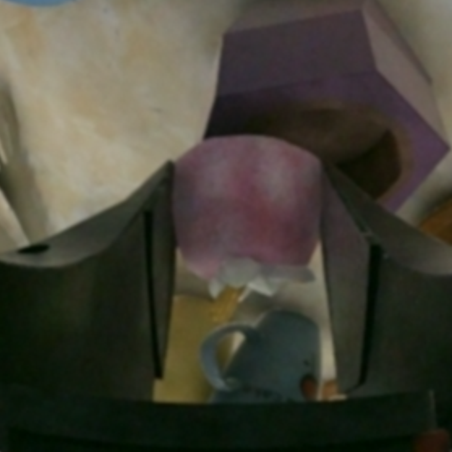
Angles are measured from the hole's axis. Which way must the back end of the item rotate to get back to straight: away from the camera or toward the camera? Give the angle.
Toward the camera, 6°

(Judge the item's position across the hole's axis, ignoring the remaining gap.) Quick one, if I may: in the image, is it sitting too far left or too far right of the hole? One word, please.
left

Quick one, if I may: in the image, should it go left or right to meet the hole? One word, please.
right
